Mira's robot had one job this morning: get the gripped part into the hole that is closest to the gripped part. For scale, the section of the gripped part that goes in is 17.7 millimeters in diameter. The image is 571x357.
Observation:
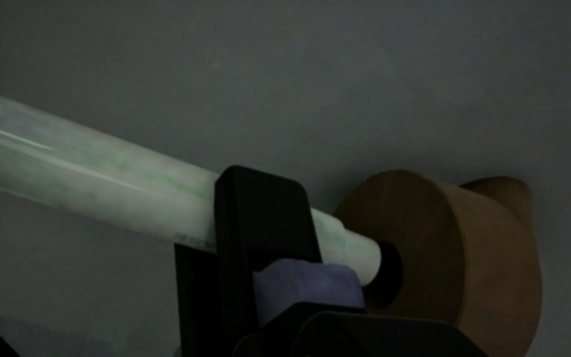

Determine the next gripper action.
Tilt the gripped part's rear end 5° down in the image and 4° toward the camera, pivoting on its leading end. Shift the gripped part 2.5 mm down in the image and 2.9 mm away from the camera. Then push it straight in.
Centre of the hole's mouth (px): x=376, y=274
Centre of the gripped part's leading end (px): x=366, y=263
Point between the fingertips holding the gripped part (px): x=239, y=207
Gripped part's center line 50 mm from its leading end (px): x=199, y=208
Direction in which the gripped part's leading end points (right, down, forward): [0.84, 0.32, 0.44]
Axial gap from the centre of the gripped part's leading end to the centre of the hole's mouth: 7.0 mm
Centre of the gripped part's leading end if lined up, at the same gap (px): x=357, y=270
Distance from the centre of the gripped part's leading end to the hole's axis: 3.9 mm
